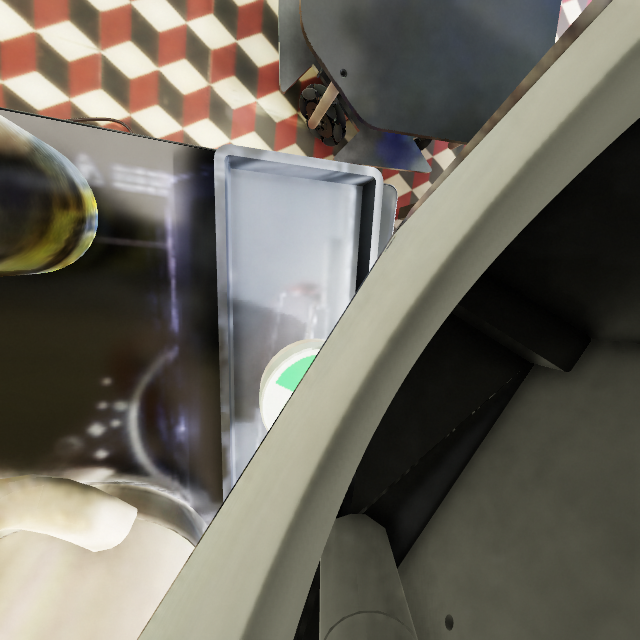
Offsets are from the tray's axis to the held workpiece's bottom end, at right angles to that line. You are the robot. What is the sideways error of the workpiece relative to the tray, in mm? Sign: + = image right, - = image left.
+2.3 mm
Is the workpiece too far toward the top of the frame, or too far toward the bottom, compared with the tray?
Too far toward the bottom
